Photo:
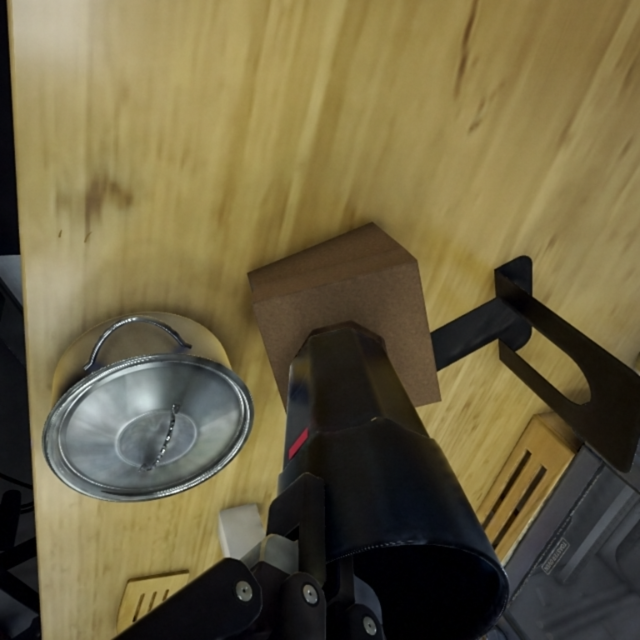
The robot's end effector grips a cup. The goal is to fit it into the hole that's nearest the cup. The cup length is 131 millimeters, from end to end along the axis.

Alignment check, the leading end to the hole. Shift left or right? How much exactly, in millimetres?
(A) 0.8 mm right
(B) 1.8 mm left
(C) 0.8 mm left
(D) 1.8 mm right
D

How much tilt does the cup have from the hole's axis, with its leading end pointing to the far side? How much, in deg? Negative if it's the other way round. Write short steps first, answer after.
Leading end at (339, 368)
50 mm back along its center line: (352, 433)
If it were straight, that would be at (350, 418)
The difference has a component of 16.0 px to the far side
At about 1.86 px/mm, that's 16.0 / 1.86 = 8.6 mm
Its tail end leans asin(8.6 / 50) = 10° that way, so its leading end points to the near side
Answer: -10

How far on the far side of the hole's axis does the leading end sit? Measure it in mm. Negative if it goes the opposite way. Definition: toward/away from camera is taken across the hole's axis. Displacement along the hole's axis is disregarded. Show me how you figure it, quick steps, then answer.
Leading end at (339, 368), hole at (342, 366)
Gap along the axis ≈ 28.4 mm
Pushed straight in, it lands at (334, 347)
Its miss has a component of 21.0 px to the near side
Scale that way ≈ 1.47 px/mm
Offset = 21.0 / 1.47 = 14.3 mm
Answer: -14.3
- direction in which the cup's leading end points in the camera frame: [-0.09, -0.51, 0.85]
